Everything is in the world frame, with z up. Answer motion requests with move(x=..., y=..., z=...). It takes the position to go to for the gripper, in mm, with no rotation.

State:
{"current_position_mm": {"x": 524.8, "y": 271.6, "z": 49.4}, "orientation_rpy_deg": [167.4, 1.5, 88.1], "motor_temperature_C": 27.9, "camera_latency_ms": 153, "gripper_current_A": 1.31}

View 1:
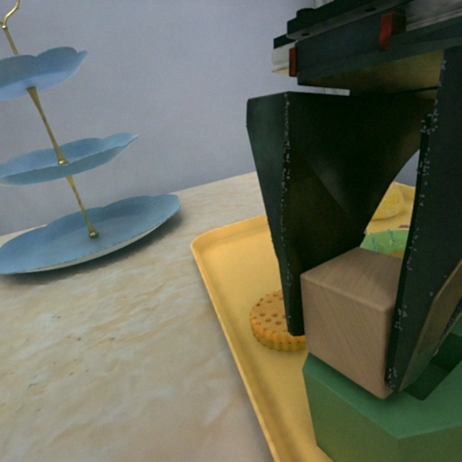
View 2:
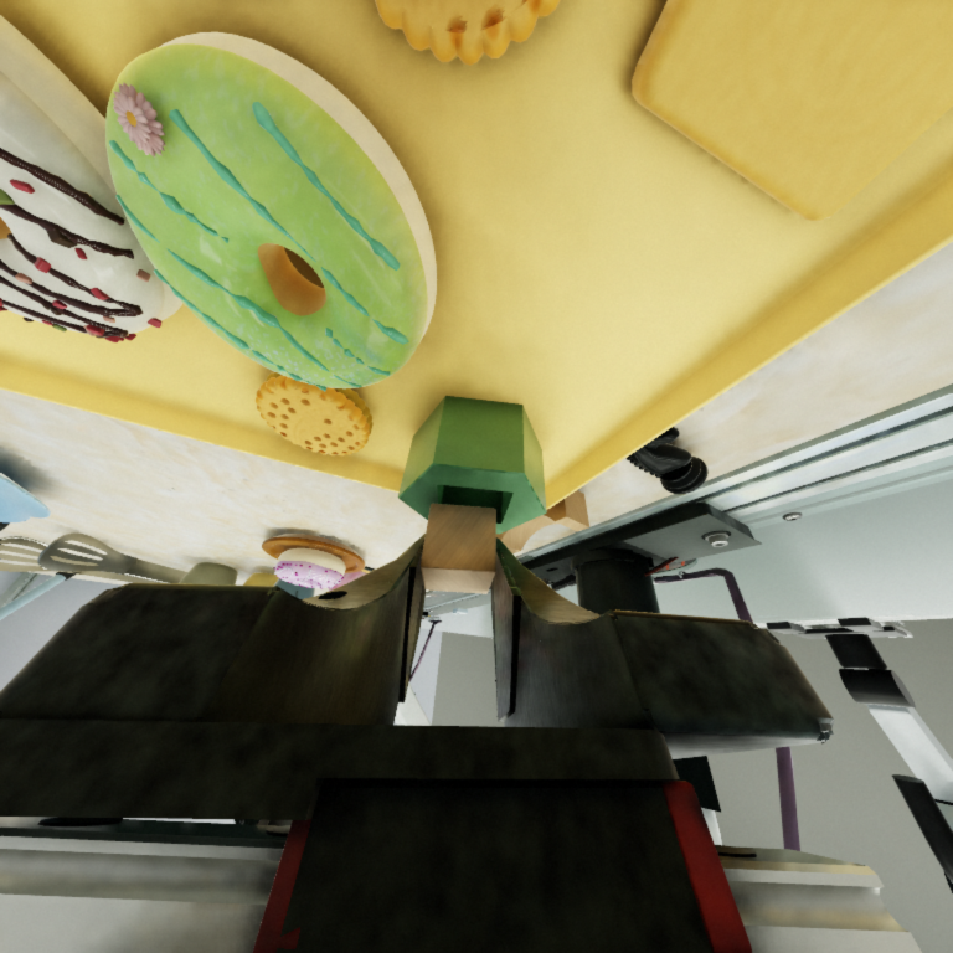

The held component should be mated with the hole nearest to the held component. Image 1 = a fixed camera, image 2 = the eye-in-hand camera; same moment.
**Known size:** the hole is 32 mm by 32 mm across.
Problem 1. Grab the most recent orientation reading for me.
[167.4, 1.5, 88.1]

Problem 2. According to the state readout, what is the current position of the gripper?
{"x": 524.8, "y": 271.6, "z": 49.4}

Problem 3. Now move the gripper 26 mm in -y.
move(x=524.8, y=245.6, z=49.4)
